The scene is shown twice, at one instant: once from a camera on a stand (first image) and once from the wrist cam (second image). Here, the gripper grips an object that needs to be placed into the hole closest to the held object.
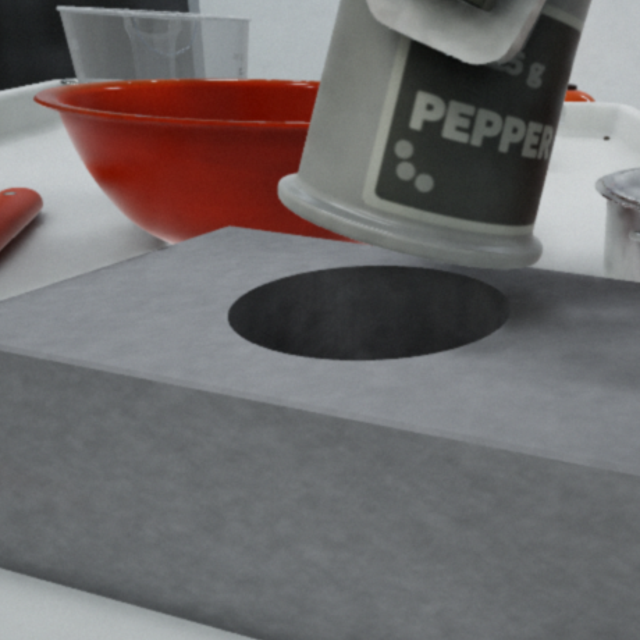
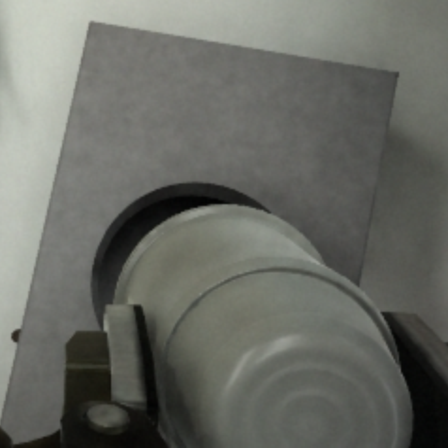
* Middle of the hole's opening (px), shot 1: (375, 305)
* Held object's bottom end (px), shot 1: (413, 226)
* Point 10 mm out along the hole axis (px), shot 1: (373, 251)
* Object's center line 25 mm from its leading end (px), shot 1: (447, 86)
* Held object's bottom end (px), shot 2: (222, 311)
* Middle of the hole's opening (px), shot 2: (195, 286)
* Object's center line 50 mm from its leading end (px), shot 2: (275, 381)
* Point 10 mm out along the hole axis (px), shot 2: (197, 284)
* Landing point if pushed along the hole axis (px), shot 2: (218, 312)
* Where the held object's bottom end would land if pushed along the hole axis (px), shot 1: (414, 298)
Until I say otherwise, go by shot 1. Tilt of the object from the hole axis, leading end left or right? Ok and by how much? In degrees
Left, 14 degrees
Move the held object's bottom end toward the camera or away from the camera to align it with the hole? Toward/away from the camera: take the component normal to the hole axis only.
Toward
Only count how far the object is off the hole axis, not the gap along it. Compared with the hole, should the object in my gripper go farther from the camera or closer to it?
It should go closer to the camera.
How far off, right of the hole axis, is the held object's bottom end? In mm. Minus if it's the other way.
6.9
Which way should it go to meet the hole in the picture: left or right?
Left
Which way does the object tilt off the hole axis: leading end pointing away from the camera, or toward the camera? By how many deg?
Toward, 2 degrees
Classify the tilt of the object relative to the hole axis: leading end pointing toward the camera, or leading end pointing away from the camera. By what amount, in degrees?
Toward, 2 degrees
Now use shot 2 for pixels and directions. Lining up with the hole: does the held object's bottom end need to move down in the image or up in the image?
Up
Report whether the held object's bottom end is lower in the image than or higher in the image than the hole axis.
Lower
